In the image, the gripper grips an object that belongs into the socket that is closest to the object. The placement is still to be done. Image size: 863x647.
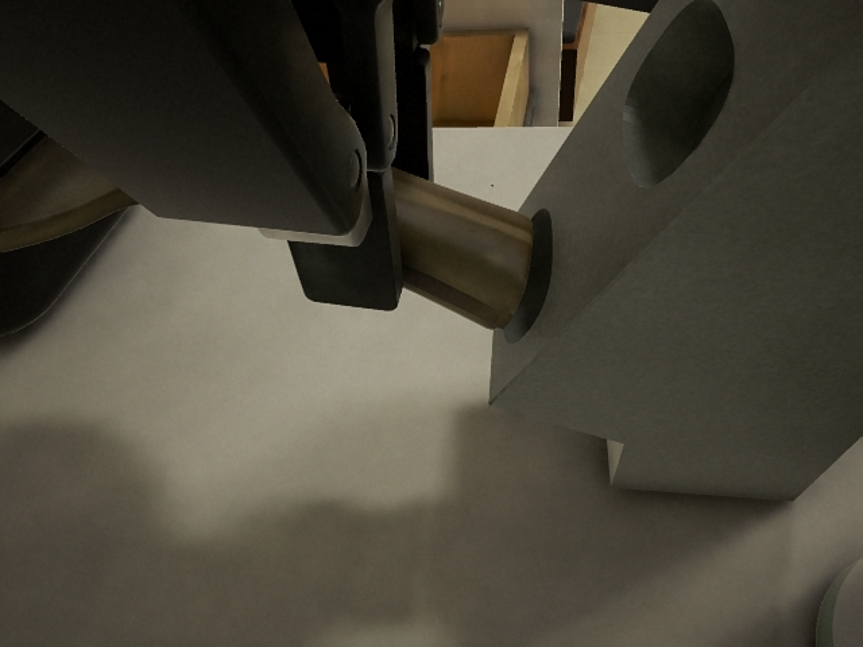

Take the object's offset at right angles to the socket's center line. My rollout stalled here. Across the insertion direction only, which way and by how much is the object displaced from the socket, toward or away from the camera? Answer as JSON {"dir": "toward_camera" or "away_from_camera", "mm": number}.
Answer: {"dir": "toward_camera", "mm": 4}

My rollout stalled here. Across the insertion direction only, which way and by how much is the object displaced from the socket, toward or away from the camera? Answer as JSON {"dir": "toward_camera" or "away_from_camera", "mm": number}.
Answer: {"dir": "toward_camera", "mm": 4}

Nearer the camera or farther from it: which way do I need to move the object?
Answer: Farther from it.

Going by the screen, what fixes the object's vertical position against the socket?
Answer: Bring it higher

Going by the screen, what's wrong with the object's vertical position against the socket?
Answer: It's low

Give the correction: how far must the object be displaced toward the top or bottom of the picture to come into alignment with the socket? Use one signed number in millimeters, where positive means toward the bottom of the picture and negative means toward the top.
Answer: -1 mm

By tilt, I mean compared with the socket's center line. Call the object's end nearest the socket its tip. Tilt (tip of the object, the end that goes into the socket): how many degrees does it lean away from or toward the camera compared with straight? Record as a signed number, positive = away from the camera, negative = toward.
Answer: -2°

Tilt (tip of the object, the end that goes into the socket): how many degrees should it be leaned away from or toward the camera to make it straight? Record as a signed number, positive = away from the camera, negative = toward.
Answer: 2°

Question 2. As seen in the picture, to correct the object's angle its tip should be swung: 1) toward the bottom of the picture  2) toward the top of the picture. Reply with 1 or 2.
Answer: 2
